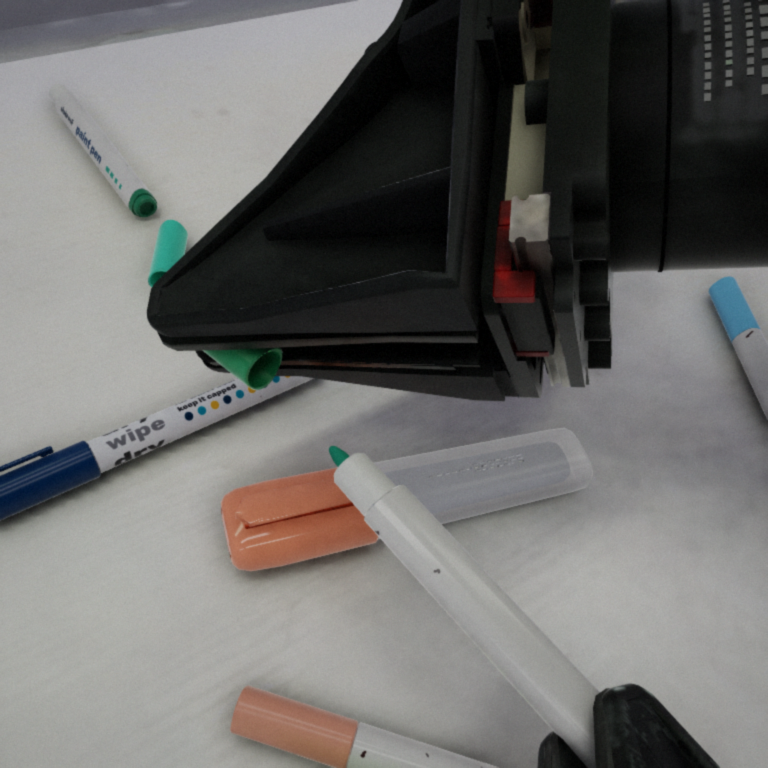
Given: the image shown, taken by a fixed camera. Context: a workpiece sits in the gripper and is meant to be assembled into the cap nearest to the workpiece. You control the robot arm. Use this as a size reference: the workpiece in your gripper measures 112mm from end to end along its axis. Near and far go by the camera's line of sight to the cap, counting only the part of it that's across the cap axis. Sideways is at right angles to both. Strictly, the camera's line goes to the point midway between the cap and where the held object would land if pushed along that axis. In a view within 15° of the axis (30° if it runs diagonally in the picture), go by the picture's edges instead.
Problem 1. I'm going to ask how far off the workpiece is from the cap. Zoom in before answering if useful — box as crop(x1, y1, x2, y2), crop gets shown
crop(190, 320, 460, 590)
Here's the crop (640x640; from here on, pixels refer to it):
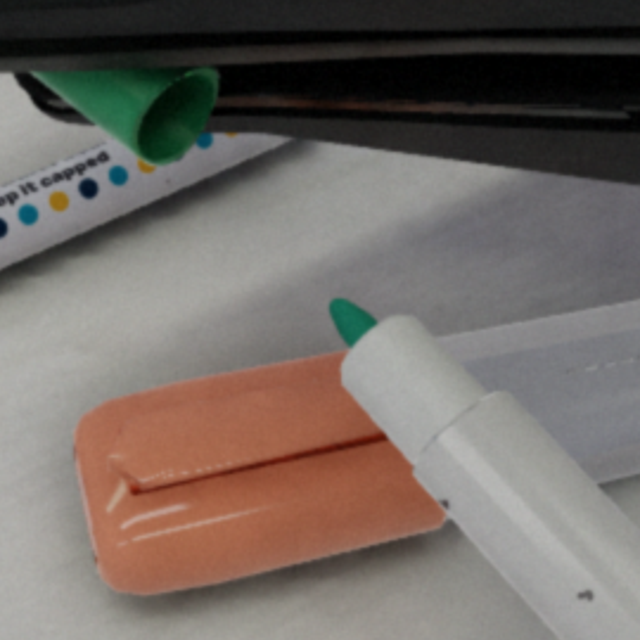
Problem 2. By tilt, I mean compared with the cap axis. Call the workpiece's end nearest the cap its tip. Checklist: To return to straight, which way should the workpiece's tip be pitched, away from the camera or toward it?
The tip should be pitched 5° away from the camera.
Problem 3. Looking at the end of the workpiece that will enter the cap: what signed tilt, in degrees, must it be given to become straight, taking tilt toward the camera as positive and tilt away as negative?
-5°
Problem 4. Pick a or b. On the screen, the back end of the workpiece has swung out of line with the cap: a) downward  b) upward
a
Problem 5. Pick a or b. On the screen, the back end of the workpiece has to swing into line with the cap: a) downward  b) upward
b
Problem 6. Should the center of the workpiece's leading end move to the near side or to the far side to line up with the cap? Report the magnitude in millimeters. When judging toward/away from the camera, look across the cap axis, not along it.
near side, 6.0 mm
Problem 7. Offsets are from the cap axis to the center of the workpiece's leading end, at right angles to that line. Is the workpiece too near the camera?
No
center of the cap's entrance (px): (176, 117)
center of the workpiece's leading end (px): (332, 300)
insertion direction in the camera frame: [-0.74, -0.53, 0.41]
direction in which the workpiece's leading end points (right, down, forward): [-0.66, -0.66, 0.35]
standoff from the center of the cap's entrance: 22.9 mm
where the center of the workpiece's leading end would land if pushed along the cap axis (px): (172, 174)
